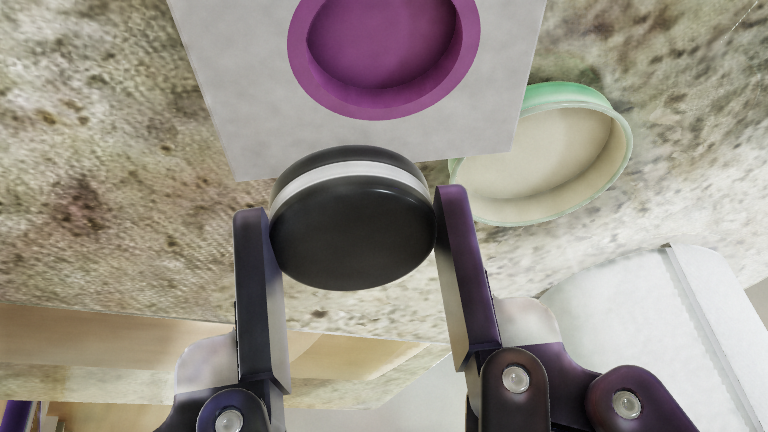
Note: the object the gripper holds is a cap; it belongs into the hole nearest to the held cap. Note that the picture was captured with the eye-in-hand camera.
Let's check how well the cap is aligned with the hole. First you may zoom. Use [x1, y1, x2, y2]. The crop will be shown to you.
[160, 0, 510, 350]
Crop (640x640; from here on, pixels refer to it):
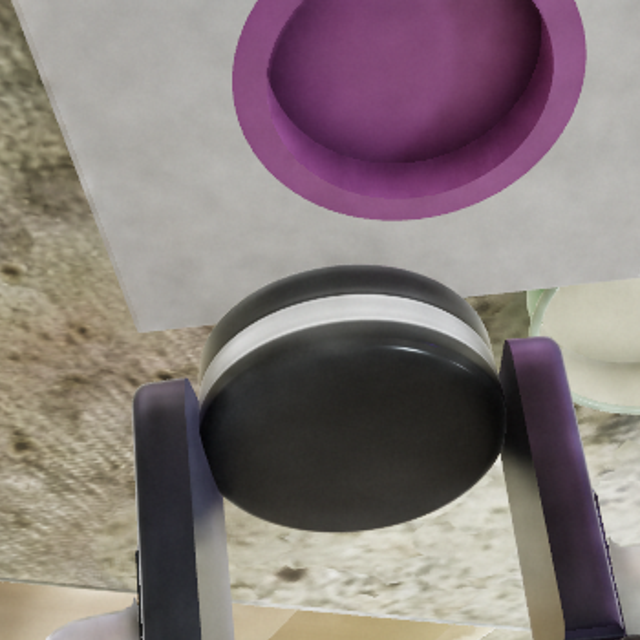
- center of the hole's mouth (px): (411, 89)
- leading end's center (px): (346, 370)
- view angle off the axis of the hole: 36.7 degrees
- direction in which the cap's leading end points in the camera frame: [-0.13, -0.76, 0.64]
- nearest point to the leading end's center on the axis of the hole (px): (446, 263)
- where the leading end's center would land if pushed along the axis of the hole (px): (328, 198)
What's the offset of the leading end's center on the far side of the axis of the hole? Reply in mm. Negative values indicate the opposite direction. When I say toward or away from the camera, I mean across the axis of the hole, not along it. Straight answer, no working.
18.0
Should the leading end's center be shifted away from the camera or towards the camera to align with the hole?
towards
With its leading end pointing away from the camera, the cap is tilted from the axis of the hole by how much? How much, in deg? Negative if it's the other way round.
3.5
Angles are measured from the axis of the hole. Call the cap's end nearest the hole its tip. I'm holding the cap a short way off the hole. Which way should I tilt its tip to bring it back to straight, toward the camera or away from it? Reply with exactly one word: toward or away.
toward
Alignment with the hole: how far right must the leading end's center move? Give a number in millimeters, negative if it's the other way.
14.9
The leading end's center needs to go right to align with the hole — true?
yes
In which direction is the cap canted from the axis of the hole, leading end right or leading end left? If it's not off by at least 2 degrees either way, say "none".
none
